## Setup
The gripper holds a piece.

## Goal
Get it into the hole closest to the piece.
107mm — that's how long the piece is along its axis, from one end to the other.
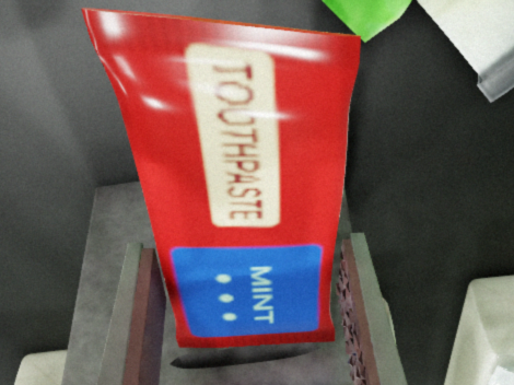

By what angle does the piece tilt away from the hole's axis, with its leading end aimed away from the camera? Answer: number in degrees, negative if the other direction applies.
4

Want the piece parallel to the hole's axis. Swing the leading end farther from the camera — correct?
no

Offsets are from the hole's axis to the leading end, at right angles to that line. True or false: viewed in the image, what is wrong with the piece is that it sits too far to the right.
True

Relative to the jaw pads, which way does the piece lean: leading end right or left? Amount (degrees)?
right, 1 deg

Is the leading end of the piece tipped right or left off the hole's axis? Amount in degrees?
left, 6 deg

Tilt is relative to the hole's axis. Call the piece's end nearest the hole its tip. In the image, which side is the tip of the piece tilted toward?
Left

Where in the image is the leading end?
(257,344)

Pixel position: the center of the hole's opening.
(244,355)

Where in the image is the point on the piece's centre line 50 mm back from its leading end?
(245,238)

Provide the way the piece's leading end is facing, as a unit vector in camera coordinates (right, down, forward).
[-0.01, 0.55, 0.84]

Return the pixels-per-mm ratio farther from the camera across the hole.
2.6

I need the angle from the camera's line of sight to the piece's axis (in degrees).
30 deg

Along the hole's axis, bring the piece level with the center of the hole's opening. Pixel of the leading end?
(260,353)
